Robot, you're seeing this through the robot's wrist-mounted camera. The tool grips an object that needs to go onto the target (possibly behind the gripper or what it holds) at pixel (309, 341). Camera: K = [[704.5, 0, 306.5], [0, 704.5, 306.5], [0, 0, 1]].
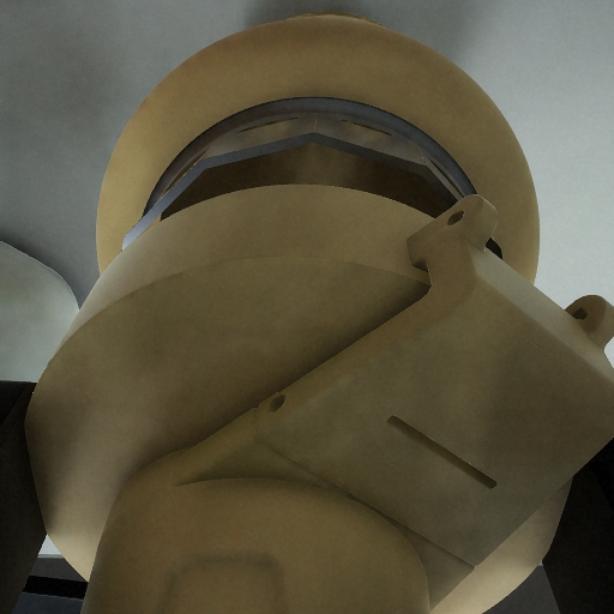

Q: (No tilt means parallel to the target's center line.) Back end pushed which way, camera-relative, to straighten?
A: Toward the camera.
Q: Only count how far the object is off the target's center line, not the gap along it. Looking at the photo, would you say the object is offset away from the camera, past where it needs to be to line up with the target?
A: Yes
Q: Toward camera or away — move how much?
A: 7.1 mm toward the camera.
